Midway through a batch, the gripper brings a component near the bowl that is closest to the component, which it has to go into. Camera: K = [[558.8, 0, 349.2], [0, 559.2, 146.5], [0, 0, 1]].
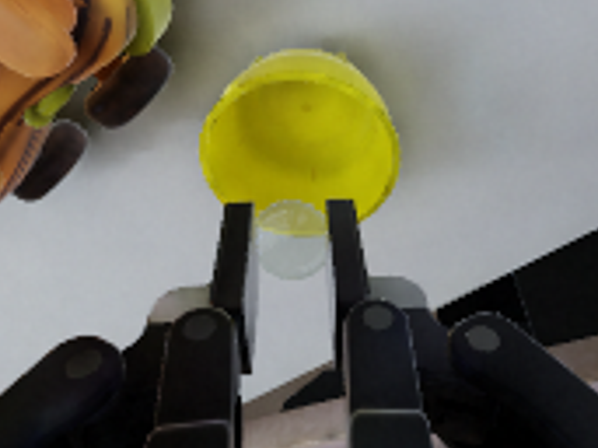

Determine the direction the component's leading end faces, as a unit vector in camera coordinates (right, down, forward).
[-0.09, -0.16, 0.98]
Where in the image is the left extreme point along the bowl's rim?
(206, 152)
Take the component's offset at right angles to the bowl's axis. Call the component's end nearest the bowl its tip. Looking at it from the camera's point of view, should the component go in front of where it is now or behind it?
front
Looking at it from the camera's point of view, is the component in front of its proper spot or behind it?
behind
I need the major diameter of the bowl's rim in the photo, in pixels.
186
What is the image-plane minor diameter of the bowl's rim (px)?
150
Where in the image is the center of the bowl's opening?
(299, 163)
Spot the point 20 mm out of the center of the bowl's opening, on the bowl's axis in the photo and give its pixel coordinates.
(294, 208)
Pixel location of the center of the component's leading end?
(292, 237)
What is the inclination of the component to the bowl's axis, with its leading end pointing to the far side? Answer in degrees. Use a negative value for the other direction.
25.2
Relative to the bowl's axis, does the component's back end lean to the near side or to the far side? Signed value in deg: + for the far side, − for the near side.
-25.2
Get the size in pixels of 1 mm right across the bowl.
3.4
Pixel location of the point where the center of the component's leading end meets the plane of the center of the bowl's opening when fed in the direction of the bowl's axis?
(298, 184)
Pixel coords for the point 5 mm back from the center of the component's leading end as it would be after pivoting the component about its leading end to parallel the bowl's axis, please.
(290, 250)
